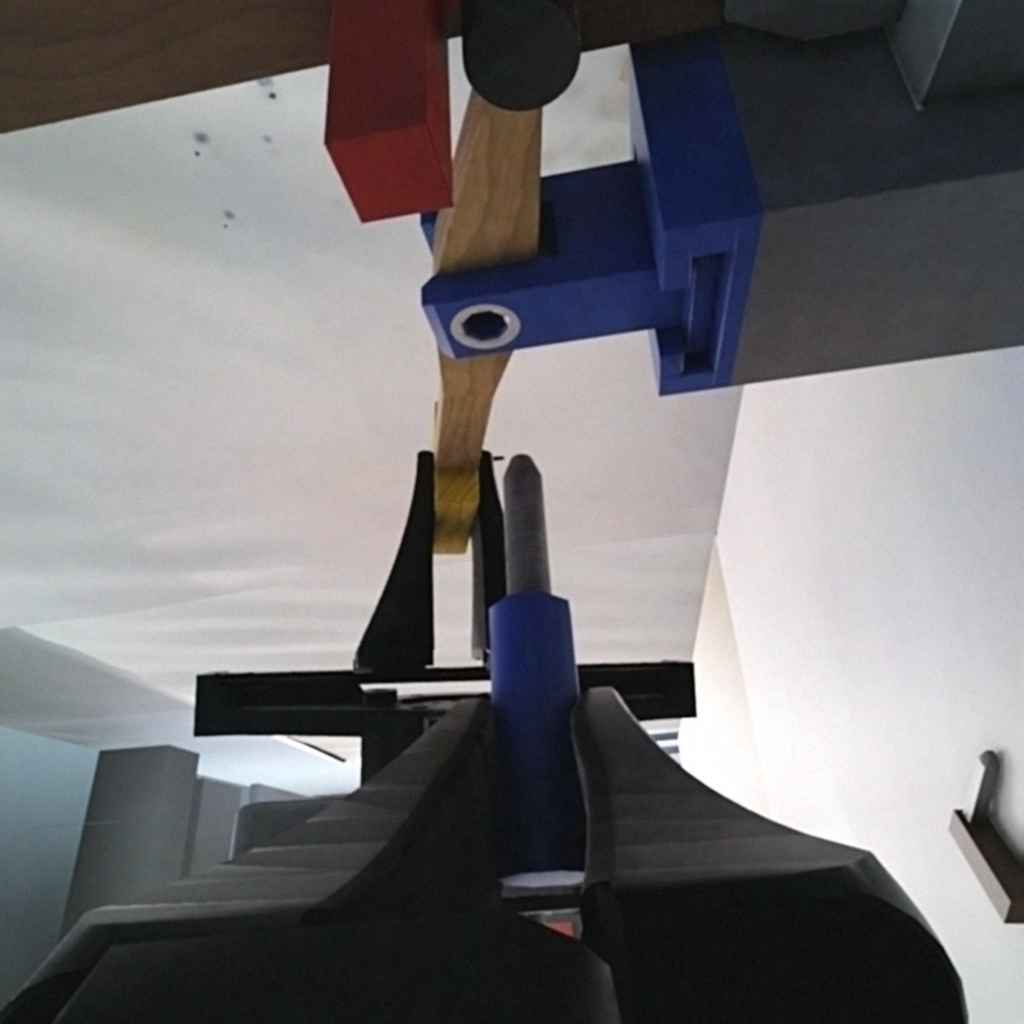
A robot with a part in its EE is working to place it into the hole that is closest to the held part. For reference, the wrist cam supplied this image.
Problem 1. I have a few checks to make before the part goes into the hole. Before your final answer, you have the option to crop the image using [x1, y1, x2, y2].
[300, 170, 740, 610]
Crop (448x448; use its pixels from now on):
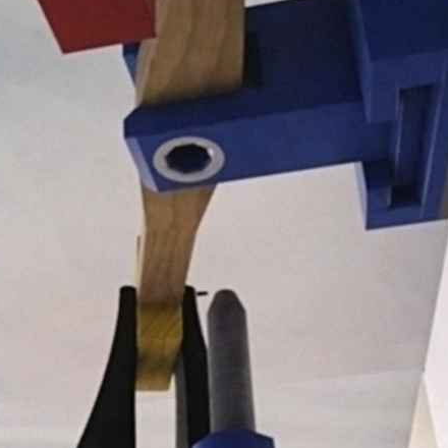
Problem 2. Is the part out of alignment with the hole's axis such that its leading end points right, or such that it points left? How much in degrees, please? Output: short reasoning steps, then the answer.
Leading end at (225, 294)
30 mm back along its center line: (233, 426)
If it were straight, that would be at (237, 439)
The difference has a component of 3.7 px left
At about 5.53 px/mm, that's 3.7 / 5.53 = 0.7 mm
Its rear end leans asin(0.7 / 30) = 1° that way, so its leading end points right
=> 1° right
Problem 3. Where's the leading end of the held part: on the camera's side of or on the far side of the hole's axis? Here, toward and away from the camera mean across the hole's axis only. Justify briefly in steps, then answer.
Leading end at (225, 294), hole at (188, 160)
Gap along the axis ≈ 30.9 mm
Pushed straight in, it lands at (214, 168)
Its miss has a component of 10.8 px away from the camera
Scale that way ≈ 2.92 px/mm
Offset = 10.8 / 2.92 = 3.7 mm
=> far side
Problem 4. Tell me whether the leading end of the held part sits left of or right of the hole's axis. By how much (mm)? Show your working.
Leading end at (225, 294), hole at (188, 160)
Gap along the axis ≈ 30.9 mm
Pushed straight in, it lands at (214, 168)
Its miss has a component of 24.8 px right
Scale that way ≈ 4.65 px/mm
Offset = 24.8 / 4.65 = 5.3 mm
=> 5.3 mm right
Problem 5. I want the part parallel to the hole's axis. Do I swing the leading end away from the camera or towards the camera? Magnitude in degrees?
11° towards
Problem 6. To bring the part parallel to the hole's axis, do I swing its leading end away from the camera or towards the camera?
towards
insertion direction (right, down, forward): [-0.07, -0.92, 0.40]
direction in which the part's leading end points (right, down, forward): [-0.04, -0.82, 0.57]
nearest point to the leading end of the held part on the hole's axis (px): (197, 288)
